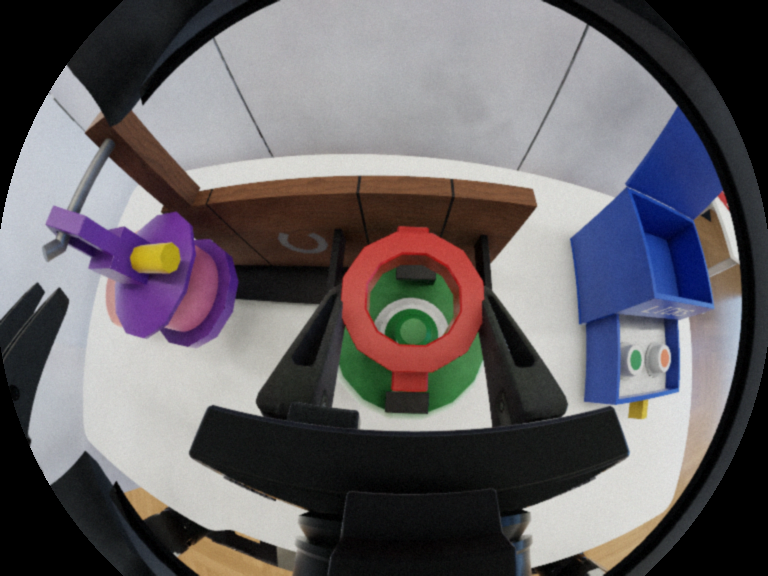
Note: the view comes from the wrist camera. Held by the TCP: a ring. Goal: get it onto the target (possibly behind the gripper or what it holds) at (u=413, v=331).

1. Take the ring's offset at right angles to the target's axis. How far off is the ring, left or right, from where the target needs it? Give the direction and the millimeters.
1.8 mm left
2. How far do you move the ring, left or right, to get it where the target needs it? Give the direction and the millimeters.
1.8 mm right
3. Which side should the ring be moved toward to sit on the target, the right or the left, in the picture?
right
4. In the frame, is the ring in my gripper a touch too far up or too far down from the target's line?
up
